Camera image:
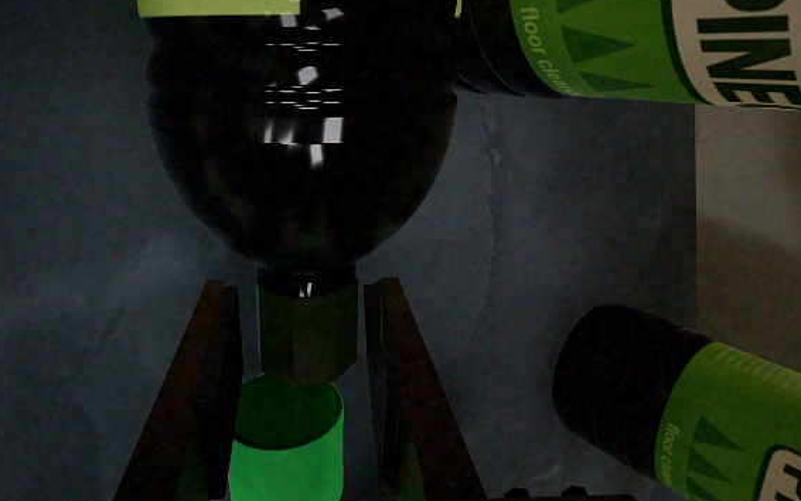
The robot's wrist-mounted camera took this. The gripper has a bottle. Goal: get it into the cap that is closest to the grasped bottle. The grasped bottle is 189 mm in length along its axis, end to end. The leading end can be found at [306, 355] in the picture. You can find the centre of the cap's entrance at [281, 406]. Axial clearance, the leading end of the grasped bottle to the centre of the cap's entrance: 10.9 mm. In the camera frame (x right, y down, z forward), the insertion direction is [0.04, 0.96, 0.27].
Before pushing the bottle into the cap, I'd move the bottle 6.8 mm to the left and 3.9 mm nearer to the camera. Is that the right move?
Yes. It's already straight, so go ahead.
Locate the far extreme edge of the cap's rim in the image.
[281, 374]
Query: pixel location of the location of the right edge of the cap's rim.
[335, 401]
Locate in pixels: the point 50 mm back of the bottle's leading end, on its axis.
[303, 158]
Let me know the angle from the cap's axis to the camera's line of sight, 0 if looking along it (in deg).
53.3°
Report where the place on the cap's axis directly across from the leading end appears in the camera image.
[279, 367]
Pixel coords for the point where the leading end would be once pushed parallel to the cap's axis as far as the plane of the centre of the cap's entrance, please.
[308, 394]
